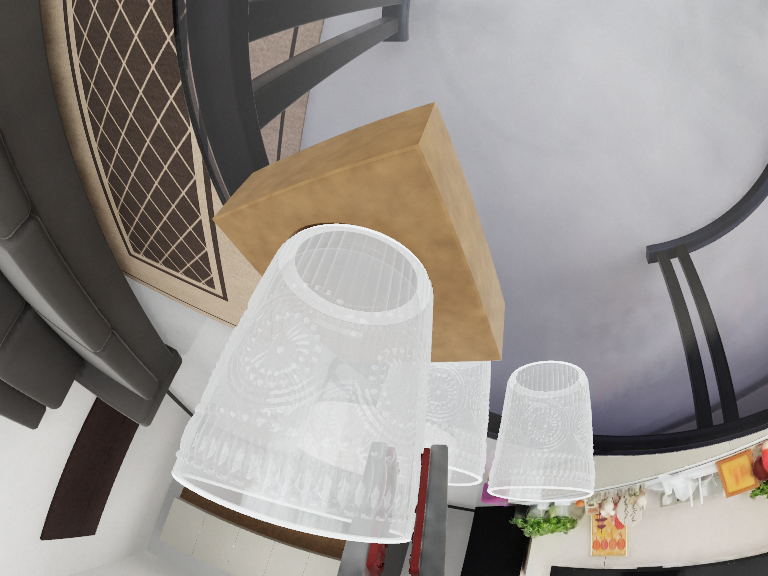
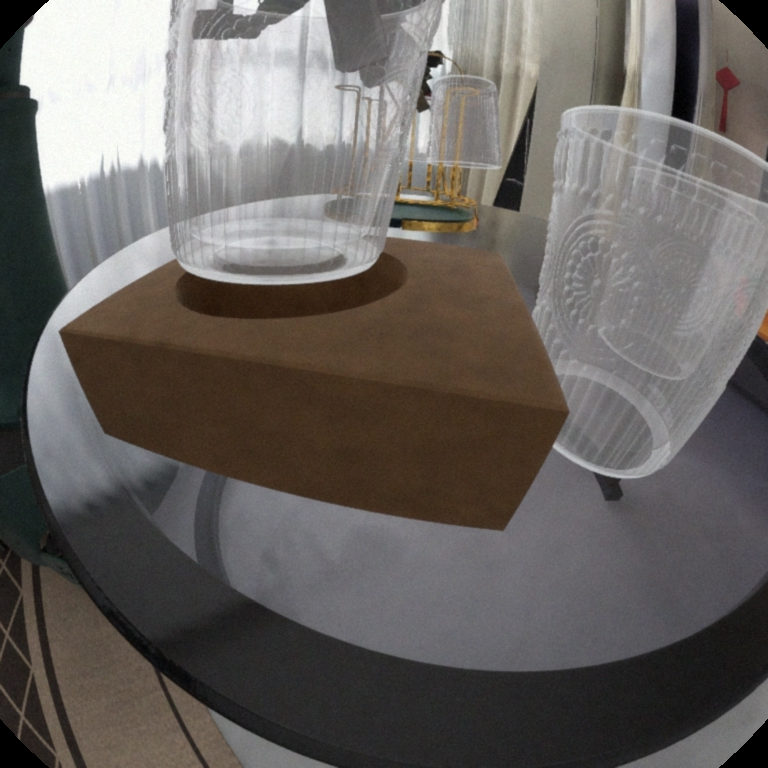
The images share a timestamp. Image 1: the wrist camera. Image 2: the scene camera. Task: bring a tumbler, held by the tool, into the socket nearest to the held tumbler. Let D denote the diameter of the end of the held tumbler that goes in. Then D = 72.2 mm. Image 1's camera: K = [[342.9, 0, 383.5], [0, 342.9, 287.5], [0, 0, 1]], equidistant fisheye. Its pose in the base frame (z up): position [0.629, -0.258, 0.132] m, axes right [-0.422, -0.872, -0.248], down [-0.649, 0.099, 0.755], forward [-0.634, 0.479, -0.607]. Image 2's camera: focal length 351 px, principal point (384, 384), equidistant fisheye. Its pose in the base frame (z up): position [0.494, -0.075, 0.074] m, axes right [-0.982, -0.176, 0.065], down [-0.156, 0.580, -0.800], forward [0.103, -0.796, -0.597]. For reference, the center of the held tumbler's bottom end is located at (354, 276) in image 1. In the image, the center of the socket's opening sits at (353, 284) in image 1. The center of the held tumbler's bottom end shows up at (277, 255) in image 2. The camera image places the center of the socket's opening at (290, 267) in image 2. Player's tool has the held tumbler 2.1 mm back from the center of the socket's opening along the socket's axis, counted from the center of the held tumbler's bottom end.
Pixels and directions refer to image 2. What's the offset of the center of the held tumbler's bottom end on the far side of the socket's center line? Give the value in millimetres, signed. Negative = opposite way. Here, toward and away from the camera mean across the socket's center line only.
8.0

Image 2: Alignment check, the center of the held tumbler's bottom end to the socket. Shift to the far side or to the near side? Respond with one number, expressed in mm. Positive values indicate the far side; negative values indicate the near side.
-8.0

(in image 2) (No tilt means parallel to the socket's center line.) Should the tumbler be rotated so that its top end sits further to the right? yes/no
no

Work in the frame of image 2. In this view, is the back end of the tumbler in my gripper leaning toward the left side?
No

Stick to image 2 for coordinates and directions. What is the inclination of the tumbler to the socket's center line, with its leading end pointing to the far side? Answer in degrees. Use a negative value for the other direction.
-1
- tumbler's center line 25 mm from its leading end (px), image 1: (340, 326)
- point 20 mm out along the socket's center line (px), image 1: (339, 320)
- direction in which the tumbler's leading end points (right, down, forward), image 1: [0.18, -0.79, 0.58]
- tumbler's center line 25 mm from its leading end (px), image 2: (281, 179)
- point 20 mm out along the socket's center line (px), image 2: (288, 204)
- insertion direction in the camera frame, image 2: [-0.06, 0.80, 0.60]
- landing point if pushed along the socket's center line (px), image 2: (277, 261)
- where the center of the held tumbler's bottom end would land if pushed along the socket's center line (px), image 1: (356, 272)

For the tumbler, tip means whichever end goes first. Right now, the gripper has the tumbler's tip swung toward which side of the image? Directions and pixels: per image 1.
Left

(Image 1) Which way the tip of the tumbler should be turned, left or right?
It should be turned to the right.
